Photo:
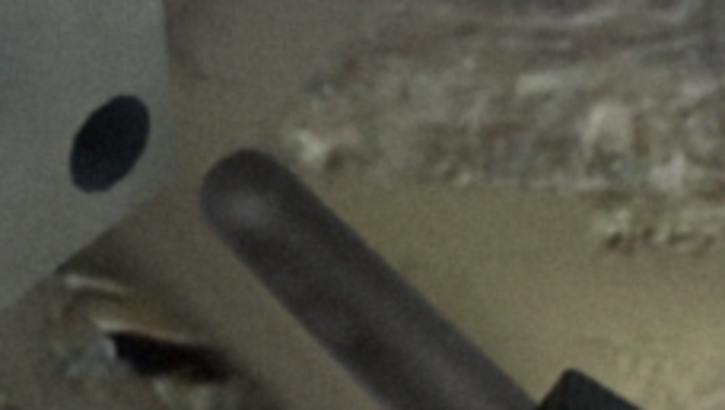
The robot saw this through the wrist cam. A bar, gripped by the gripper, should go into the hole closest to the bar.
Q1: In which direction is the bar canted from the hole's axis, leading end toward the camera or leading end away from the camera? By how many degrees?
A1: away, 6°
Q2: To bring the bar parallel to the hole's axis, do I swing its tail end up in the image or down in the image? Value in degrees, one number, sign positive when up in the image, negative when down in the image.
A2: 14
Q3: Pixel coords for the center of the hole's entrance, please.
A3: [111, 144]
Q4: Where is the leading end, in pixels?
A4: [222, 174]
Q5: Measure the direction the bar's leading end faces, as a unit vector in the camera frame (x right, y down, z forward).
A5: [-0.70, -0.59, 0.39]
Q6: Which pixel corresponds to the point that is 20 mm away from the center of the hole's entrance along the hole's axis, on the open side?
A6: [234, 209]
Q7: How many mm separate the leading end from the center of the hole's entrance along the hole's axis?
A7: 15.7 mm
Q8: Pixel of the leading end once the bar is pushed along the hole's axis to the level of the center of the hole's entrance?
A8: [126, 125]
